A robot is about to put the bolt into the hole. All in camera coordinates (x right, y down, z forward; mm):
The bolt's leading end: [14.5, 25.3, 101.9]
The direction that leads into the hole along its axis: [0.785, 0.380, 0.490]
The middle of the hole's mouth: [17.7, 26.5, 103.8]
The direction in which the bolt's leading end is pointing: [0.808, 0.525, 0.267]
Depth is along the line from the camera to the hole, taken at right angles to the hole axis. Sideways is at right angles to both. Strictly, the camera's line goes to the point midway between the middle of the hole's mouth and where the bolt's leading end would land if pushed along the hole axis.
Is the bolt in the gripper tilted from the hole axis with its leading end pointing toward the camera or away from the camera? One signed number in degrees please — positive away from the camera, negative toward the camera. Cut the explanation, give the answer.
-12
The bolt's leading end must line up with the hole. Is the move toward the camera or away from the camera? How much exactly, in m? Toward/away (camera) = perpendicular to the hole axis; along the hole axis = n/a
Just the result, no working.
0.000 m
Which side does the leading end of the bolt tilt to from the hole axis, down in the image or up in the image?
Down
